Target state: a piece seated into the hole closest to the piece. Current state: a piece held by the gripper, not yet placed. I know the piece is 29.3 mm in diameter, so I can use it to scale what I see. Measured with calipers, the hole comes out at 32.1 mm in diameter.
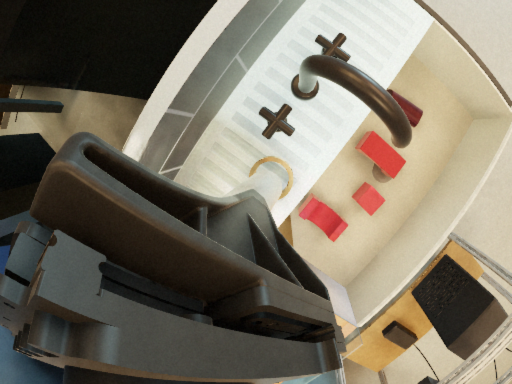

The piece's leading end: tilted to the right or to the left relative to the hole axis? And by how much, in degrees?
8° right

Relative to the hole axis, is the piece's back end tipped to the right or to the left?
left

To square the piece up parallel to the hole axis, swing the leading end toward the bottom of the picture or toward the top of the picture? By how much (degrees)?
4° down

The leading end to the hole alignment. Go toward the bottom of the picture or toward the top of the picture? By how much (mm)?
4.4 mm up

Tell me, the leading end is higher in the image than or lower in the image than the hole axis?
lower

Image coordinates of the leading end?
(265, 187)

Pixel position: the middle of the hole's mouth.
(270, 179)

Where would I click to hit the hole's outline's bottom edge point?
(270, 197)

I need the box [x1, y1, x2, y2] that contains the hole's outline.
[253, 161, 288, 196]

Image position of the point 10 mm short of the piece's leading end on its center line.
(262, 190)

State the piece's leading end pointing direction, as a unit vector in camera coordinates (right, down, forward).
[0.27, -0.26, 0.93]

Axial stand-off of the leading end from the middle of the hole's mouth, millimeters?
Hard to tell from nearly end-on: probably 0 to 23 mm. A side view would settle it.

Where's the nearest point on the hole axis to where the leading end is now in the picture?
(269, 182)
